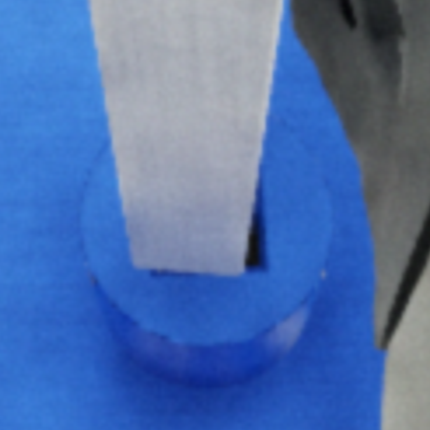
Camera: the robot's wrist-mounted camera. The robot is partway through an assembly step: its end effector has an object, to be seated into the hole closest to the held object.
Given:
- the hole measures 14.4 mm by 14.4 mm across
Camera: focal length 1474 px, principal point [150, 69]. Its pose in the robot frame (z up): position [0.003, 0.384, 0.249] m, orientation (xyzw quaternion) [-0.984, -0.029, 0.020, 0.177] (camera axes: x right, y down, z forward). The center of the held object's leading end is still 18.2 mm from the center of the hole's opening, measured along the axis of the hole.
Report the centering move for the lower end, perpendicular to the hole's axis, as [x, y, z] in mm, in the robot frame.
[1.8, 5.2, 0.0]
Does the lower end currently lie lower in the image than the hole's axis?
Yes
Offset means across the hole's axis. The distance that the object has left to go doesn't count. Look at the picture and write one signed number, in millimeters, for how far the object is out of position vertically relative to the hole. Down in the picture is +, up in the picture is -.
+5 mm
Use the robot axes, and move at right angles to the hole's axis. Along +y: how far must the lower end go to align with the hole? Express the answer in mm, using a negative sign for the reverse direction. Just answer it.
5
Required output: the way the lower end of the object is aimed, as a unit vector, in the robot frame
[0.00, 0.00, -1.00]
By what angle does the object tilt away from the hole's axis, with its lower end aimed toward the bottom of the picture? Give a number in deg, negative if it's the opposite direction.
0
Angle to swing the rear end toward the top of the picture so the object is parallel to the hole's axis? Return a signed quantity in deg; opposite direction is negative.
0
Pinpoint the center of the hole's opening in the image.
[206, 217]
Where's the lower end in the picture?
[191, 219]
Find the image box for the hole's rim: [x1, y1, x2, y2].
[150, 163, 263, 272]
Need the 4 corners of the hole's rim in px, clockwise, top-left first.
[150, 168], [256, 163], [263, 267], [154, 272]
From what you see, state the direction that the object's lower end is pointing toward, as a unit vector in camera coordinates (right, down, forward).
[0.03, 0.35, 0.94]
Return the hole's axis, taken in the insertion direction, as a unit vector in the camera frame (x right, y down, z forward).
[0.03, 0.35, 0.94]
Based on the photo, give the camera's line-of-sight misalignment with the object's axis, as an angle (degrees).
15
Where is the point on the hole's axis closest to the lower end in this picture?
[207, 181]
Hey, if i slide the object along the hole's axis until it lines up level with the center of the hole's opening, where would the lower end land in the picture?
[191, 252]
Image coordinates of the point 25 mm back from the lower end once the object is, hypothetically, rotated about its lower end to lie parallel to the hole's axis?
[190, 162]
